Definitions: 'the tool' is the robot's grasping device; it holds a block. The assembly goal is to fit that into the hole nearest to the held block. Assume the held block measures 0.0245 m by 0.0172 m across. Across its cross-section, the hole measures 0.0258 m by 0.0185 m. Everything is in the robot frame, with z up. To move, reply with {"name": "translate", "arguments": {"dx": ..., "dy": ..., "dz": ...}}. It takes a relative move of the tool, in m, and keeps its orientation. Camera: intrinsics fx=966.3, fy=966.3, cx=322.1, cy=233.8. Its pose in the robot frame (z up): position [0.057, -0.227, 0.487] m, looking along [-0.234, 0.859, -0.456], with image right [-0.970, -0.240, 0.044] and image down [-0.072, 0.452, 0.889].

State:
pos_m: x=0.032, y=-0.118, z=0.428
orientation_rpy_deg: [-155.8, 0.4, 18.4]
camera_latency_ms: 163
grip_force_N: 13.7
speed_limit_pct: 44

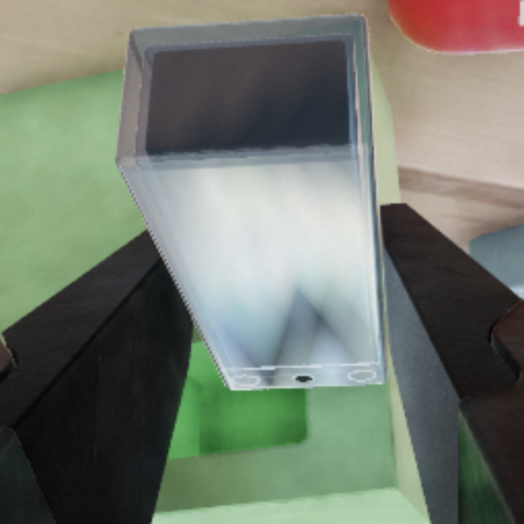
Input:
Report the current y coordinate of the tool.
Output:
-0.118 m
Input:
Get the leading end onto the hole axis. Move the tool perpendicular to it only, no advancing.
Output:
{"name": "translate", "arguments": {"dx": 0.012, "dy": 0.007, "dz": 0.007}}
